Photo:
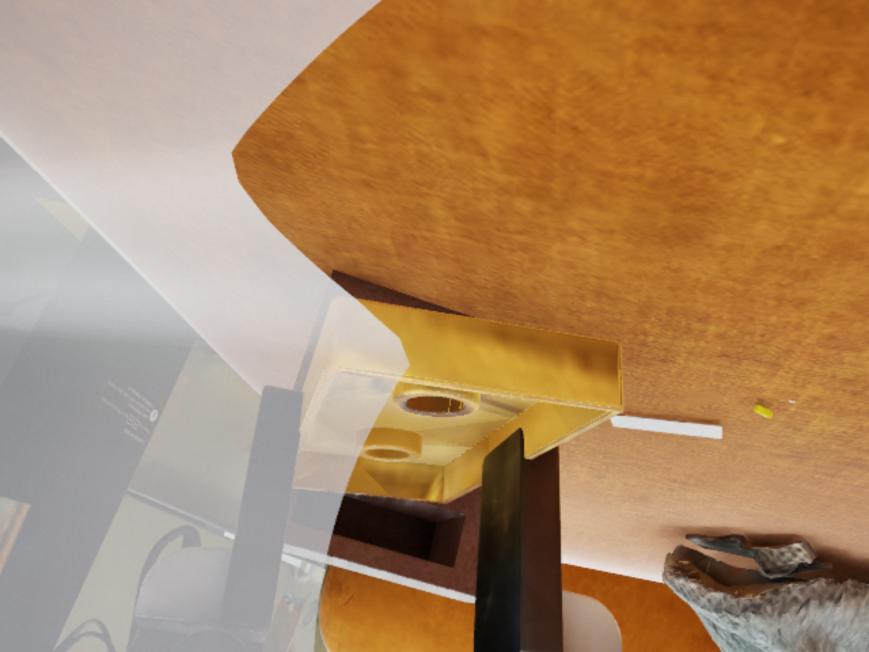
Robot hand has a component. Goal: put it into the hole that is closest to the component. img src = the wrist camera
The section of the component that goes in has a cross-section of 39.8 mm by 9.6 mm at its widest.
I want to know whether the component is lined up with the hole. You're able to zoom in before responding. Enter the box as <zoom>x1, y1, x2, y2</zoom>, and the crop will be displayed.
<zoom>180, 262, 570, 652</zoom>
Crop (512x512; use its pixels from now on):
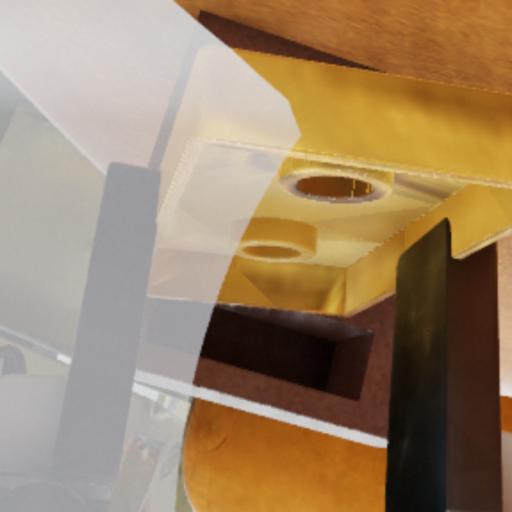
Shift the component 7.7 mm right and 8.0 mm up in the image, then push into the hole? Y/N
No. That move goes the wrong way. Swing the component's rear end 2.6° down in the image, pivoting on its leading end. Roll it 10.3° clockwise, as seen from its rear end. Shift the component 7.7 mm right and 8.0 mm down in the image. Then guide it straight in.
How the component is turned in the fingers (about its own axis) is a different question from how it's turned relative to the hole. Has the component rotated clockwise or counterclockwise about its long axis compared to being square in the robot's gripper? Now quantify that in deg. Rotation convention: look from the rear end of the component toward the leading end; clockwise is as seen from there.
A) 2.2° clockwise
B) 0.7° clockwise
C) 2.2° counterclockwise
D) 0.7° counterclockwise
C
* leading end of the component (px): [244, 279]
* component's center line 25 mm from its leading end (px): [272, 251]
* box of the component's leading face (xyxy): [127, 239, 353, 317]
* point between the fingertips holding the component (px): [299, 215]
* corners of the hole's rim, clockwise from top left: [166, 269], [375, 331], [359, 401], [143, 340]
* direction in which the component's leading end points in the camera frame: [-0.25, 0.36, 0.90]
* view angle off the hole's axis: 11.5°
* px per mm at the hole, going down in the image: 5.2
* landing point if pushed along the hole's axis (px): [225, 293]
